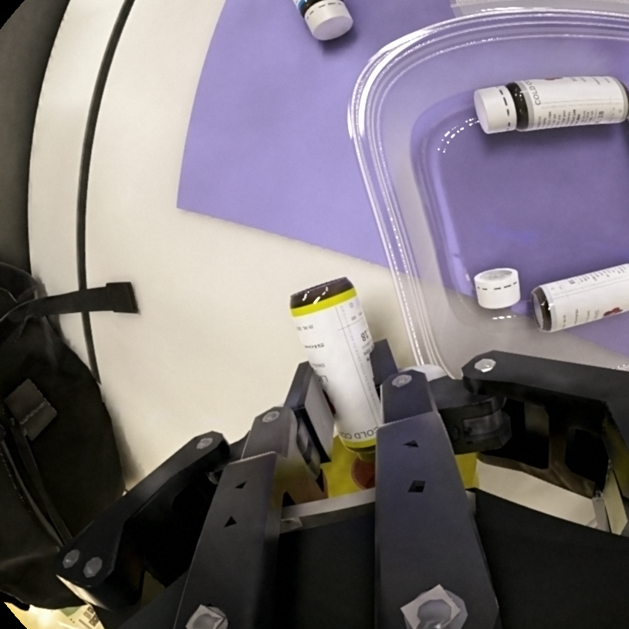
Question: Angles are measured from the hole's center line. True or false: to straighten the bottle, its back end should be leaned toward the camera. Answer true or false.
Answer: true
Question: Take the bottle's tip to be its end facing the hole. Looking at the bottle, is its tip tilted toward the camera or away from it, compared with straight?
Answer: toward
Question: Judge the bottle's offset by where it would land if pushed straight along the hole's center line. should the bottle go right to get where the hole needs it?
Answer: yes
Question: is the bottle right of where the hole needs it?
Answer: no
